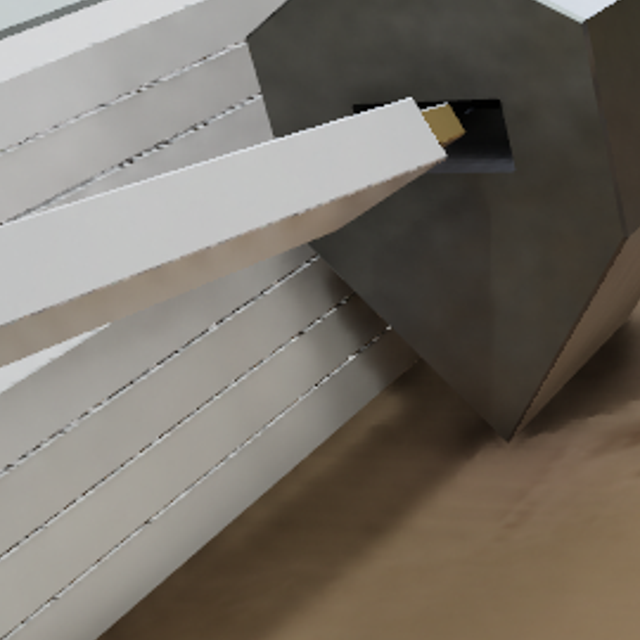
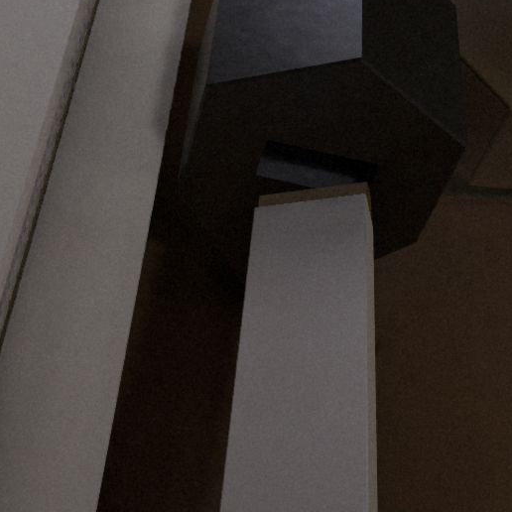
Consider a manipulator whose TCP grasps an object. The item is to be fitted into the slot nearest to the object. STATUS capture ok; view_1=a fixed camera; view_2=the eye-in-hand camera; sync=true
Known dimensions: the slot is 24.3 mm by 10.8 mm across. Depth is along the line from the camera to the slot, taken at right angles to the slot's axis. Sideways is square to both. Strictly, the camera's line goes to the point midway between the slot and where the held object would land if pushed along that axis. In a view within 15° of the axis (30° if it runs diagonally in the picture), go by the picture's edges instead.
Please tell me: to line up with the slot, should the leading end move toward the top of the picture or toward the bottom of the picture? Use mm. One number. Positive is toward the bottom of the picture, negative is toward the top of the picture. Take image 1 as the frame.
0
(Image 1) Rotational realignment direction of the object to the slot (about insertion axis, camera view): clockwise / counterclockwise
clockwise
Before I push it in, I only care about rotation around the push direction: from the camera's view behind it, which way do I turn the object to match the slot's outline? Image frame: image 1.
Clockwise
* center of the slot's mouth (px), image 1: (433, 137)
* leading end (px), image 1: (401, 155)
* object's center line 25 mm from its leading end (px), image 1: (285, 197)
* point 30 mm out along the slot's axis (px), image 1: (313, 215)
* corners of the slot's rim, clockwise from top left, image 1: (351, 104), (499, 98), (516, 171), (369, 174)
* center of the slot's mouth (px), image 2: (316, 169)
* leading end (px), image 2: (314, 196)
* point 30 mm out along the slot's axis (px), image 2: (311, 281)
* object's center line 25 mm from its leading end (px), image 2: (310, 280)
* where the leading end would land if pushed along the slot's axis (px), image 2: (316, 168)
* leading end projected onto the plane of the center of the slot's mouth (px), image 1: (431, 136)
